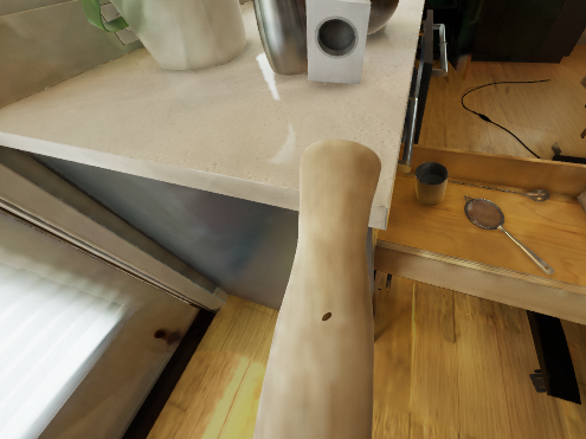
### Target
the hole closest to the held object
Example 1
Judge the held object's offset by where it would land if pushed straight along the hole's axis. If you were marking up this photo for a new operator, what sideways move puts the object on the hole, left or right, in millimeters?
Left, 7 mm
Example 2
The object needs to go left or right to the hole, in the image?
Left
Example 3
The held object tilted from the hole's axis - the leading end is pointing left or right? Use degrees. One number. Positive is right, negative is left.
4
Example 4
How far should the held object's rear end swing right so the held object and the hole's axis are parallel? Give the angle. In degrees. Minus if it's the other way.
4
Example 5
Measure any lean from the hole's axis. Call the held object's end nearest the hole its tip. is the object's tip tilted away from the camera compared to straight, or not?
no
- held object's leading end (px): [341, 155]
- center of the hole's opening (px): [336, 38]
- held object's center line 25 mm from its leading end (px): [337, 196]
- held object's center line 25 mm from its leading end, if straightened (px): [341, 190]
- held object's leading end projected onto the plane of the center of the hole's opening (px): [342, 39]
